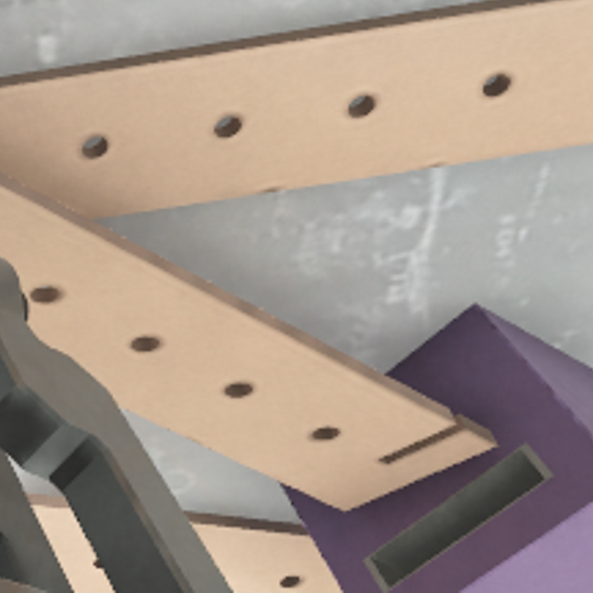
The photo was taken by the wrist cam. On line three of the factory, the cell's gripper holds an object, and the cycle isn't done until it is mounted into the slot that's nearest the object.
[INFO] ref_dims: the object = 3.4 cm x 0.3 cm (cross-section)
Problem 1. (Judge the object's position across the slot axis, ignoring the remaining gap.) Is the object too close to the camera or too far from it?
Too far
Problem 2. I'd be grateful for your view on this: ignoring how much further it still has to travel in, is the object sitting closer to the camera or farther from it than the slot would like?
farther
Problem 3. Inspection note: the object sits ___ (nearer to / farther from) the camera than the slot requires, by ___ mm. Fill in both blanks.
Farther from, 7.0 mm
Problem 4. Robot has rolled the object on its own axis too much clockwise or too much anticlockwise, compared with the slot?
clockwise
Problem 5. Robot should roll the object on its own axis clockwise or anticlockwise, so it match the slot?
anticlockwise
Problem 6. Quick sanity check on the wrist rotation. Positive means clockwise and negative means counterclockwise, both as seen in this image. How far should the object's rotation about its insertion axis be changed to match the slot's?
-11°
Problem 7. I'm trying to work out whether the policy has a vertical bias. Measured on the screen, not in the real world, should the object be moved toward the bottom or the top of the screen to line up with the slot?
Bottom
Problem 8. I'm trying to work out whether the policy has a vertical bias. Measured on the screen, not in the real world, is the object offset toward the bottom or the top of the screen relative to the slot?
Top
